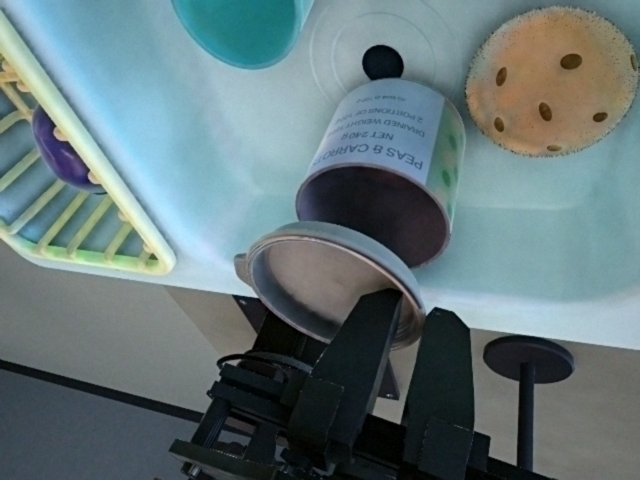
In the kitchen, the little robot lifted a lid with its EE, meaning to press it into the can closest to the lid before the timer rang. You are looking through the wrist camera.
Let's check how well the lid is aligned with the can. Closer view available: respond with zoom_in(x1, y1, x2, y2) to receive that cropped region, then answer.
zoom_in(230, 80, 570, 420)
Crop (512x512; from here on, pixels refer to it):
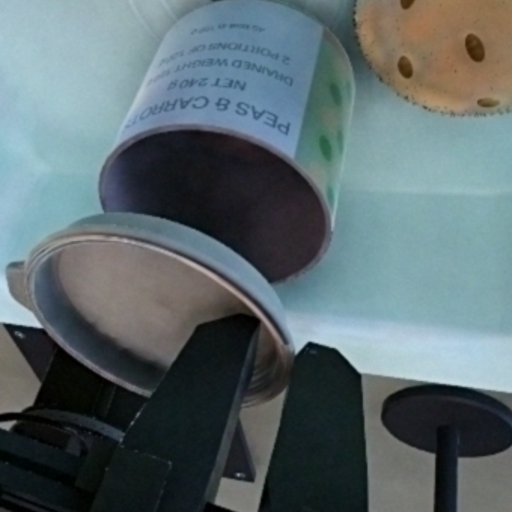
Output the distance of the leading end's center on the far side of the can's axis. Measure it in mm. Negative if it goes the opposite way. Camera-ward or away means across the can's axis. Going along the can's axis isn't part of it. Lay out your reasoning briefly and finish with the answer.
Leading end at [163, 301], can at [210, 216]
Gap along the axis ≈ 31.4 mm
Pushed straight in, it lands at [196, 204]
Its miss has a component of 7.3 px toward the camera
Scale that way ≈ 2.46 px/mm
Offset = 7.3 / 2.46 = 3.0 mm
Answer: -3.0
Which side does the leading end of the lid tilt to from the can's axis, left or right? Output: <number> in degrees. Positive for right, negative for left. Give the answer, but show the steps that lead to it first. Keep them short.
Leading end at [163, 301]
10 mm back along its center line: [149, 335]
If it were straight, that would be at [151, 336]
The difference has a component of 3.3 px left
At about 4.43 px/mm, that's 3.3 / 4.43 = 0.7 mm
Its rear end leans asin(0.7 / 10) = 4° that way, so its leading end points right
Answer: 4
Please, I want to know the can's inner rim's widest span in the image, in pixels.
226 px
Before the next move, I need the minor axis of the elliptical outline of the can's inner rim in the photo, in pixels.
146 px
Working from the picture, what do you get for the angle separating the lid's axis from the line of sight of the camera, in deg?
57 degrees
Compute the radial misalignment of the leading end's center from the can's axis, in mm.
5.4 mm
